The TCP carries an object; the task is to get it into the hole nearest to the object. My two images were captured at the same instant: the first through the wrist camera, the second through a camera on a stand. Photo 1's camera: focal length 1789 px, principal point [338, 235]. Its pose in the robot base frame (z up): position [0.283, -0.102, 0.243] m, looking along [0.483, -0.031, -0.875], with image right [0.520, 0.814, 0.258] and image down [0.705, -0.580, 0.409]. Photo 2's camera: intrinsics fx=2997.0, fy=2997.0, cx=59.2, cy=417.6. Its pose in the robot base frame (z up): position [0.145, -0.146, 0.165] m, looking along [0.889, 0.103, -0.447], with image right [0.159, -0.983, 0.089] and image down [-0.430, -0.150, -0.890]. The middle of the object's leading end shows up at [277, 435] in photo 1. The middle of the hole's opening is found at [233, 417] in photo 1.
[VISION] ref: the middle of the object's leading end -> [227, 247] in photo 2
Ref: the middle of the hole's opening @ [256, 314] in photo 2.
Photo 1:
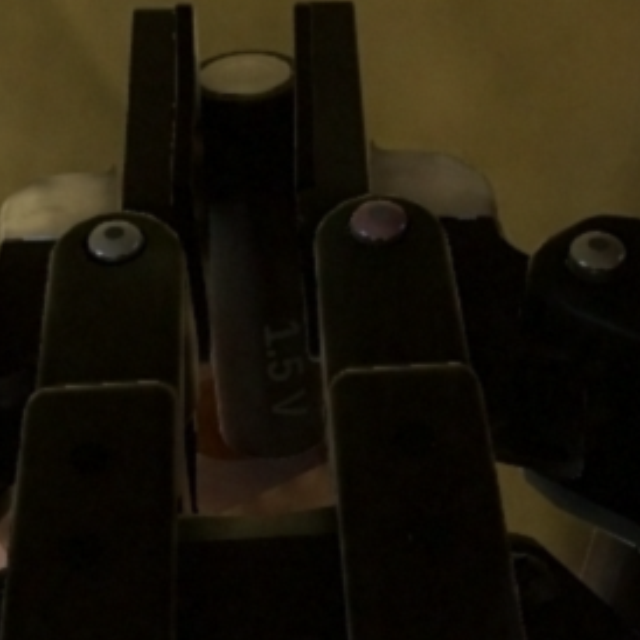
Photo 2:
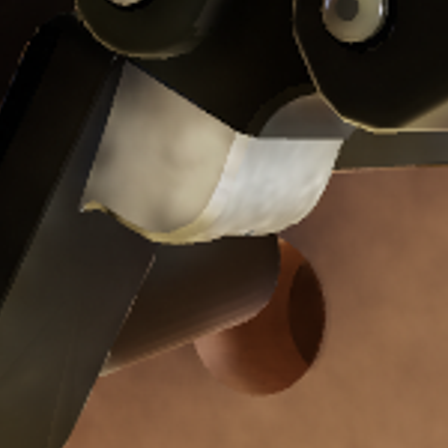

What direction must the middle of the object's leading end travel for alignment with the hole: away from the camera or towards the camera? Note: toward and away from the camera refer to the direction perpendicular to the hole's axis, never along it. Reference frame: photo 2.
Towards

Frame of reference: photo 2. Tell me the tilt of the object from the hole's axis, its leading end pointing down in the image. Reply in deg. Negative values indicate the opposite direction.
-10

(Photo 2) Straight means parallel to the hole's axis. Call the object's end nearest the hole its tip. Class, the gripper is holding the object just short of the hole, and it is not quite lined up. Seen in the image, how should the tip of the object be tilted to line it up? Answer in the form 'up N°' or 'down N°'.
down 10°
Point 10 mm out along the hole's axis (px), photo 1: [234, 360]
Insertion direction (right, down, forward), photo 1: [-0.05, 0.77, 0.64]
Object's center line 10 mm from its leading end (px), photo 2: [167, 267]
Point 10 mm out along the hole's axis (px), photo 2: [195, 317]
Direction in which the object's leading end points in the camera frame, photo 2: [0.59, -0.23, 0.77]
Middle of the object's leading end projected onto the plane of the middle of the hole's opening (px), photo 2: [232, 247]
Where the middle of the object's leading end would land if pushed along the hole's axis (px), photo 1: [277, 440]
